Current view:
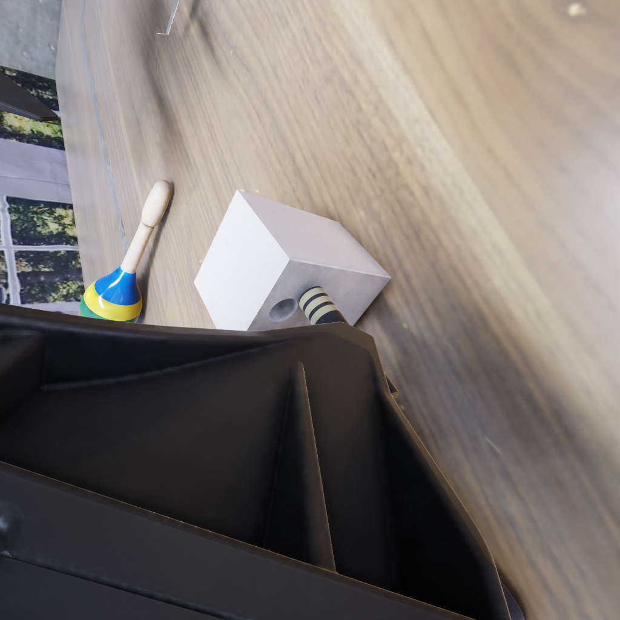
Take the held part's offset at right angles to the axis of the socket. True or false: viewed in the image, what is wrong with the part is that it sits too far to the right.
True
